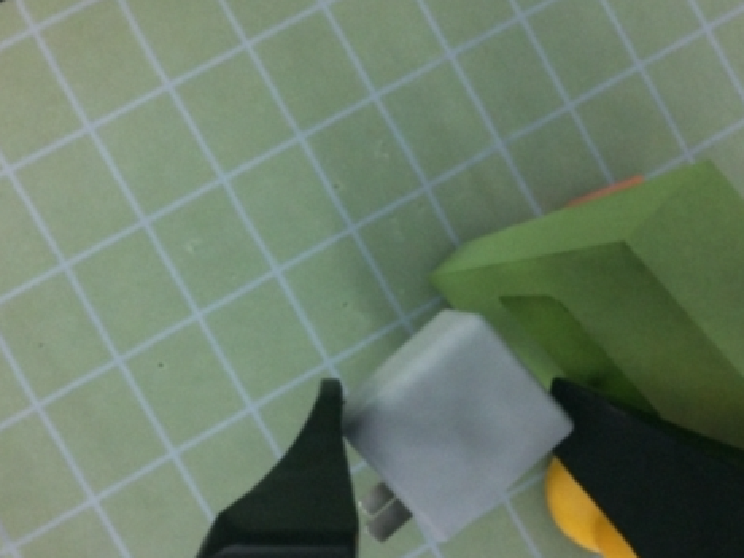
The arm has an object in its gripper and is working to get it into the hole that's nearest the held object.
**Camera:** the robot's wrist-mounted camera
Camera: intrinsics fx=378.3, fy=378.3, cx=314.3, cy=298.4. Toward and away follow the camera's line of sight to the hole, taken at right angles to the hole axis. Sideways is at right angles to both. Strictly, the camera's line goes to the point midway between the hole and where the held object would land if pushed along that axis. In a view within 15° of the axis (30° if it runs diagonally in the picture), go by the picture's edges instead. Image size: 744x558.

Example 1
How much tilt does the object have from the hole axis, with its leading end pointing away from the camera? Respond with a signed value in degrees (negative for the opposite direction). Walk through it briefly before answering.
If it were straight, the object would be seen about 74° from end-on
It's seen about 76° from end-on
Its rear end leans 76 - 74 = 2° further from the camera, so its leading end points nearer to the camera
Answer: -2

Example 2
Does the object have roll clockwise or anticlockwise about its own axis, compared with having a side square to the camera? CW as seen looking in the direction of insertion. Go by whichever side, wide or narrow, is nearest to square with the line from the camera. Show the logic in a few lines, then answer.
Across its leading end, its midline runs from (463, 308) to (551, 409)
Square to the camera, that would run from (455, 311) to (567, 414)
So it's rolled about 27° clockwise
Answer: Clockwise

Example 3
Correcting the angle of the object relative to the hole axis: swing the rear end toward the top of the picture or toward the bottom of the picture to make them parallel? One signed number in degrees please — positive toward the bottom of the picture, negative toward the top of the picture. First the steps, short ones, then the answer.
Leading end at (507, 359)
50 mm back along its center line: (388, 464)
If it were straight, that would be at (391, 470)
The difference has a component of 6.4 px toward the top of the picture
At about 3.55 px/mm, that's 6.4 / 3.55 = 1.8 mm
Its rear end leans asin(1.8 / 50) = 2° that way, so its leading end points toward the bottom of the picture
Answer: 2

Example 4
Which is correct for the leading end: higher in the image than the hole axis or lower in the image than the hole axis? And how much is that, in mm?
10.3 mm higher

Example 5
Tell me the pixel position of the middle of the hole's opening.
(570, 351)

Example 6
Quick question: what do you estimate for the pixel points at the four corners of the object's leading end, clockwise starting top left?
(447, 306), (483, 310), (581, 424), (527, 397)

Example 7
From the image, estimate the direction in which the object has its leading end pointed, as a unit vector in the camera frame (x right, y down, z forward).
[0.75, -0.66, 0.00]

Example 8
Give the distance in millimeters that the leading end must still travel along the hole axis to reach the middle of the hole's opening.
14.4 mm

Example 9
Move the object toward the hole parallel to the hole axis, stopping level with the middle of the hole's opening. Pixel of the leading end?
(540, 327)

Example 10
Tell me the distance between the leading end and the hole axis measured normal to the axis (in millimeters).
10.3
